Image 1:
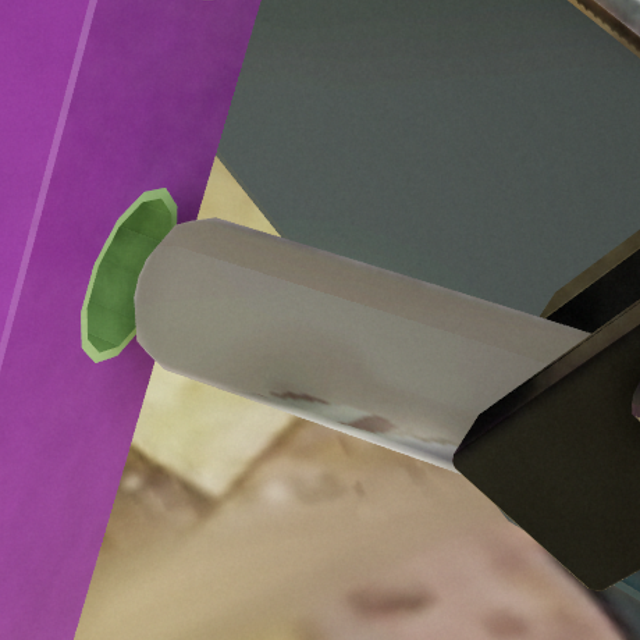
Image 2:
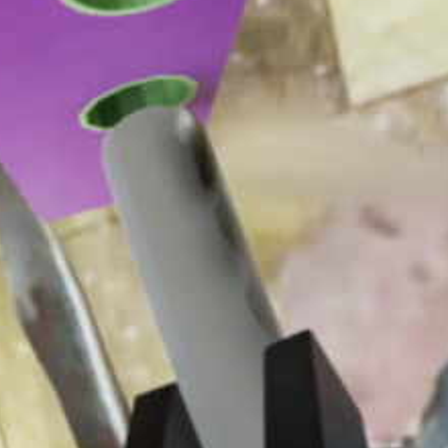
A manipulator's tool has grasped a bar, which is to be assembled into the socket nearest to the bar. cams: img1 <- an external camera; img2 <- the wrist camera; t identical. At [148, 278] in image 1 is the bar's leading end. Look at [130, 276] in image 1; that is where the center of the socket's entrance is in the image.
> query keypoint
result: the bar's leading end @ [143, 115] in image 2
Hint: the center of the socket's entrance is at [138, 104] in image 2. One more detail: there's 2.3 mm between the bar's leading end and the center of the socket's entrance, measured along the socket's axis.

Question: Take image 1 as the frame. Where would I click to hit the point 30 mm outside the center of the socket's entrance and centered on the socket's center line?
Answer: [344, 363]
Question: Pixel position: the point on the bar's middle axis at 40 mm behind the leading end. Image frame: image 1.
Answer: [448, 381]
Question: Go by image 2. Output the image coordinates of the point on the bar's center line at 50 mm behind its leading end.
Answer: [236, 380]
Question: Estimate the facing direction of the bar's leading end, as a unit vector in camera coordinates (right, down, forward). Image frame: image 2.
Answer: [-0.36, -0.89, 0.28]
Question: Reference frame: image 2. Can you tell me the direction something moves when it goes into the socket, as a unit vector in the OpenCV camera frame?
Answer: [-0.34, -0.91, 0.24]
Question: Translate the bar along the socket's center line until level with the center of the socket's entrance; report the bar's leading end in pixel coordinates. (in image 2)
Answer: [140, 103]
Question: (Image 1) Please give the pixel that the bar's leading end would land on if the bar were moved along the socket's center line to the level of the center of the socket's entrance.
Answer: [132, 272]
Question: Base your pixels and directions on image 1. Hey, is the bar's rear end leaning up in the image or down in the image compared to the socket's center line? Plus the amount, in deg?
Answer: up, 3 degrees
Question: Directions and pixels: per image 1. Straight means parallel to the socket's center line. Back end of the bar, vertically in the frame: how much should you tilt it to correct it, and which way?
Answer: 3°, down
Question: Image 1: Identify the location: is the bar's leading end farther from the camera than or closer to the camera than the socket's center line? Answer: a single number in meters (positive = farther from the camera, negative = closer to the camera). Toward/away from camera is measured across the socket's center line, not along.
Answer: 0.0001
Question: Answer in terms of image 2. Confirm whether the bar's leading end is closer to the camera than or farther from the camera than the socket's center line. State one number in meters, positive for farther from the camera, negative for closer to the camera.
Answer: -0.0004
